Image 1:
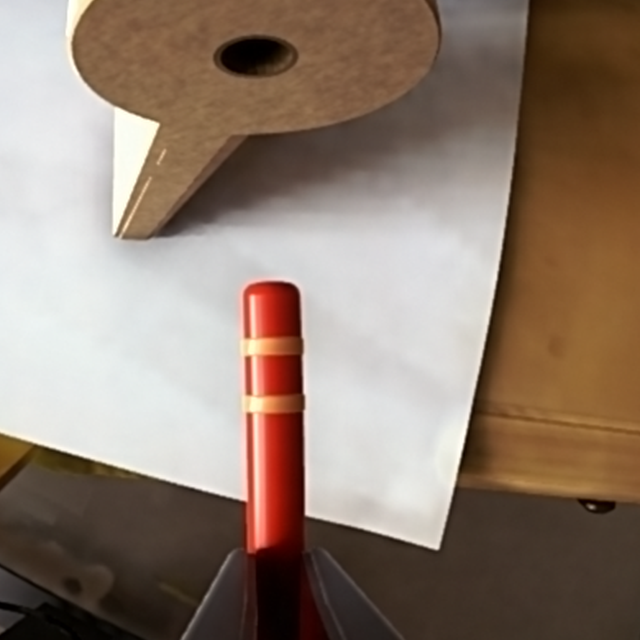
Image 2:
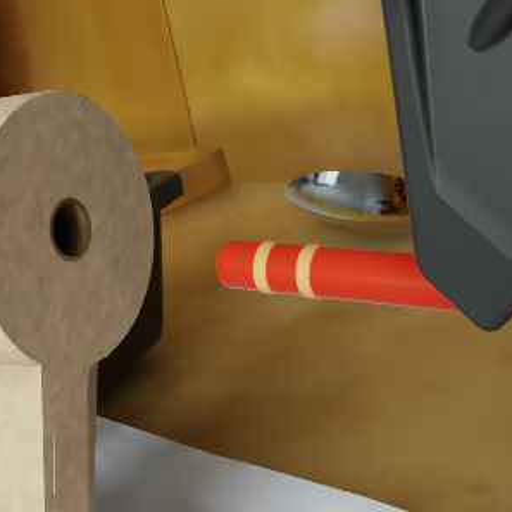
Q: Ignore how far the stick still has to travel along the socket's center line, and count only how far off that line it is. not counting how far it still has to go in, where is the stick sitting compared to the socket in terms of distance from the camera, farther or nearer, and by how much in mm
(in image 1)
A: farther, 6.5 mm

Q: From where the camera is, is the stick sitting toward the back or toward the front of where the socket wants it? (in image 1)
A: back

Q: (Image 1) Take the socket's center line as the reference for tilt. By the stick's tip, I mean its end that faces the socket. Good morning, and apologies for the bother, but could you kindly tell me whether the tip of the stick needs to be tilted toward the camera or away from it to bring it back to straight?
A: Away
